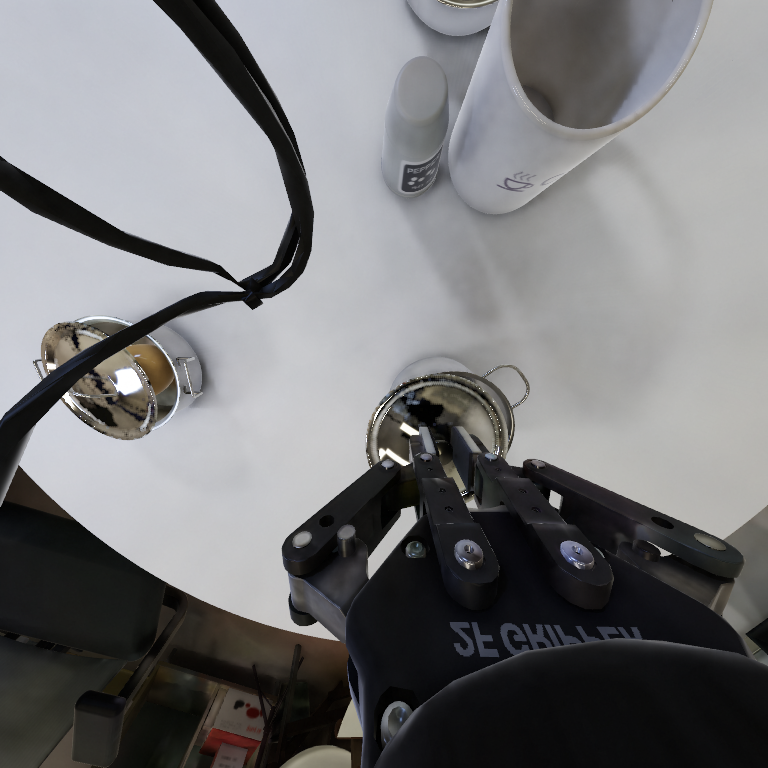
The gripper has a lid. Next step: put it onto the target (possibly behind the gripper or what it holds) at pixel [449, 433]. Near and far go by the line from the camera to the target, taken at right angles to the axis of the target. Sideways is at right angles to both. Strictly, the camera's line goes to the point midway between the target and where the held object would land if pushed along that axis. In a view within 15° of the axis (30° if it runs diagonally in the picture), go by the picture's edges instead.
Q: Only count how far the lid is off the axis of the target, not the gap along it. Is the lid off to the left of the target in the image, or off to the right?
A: It's off to the left.

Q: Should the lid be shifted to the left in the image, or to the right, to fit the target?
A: It should be shifted to the right.

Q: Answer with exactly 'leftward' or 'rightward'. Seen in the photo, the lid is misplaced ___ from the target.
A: leftward

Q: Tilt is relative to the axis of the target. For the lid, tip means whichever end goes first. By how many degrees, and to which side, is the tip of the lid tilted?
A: 4° to the left

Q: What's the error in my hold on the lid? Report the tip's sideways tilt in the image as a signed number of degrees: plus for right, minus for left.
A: -4°

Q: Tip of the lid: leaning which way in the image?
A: Left

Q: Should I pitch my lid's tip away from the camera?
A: No.

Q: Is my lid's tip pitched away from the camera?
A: Yes.
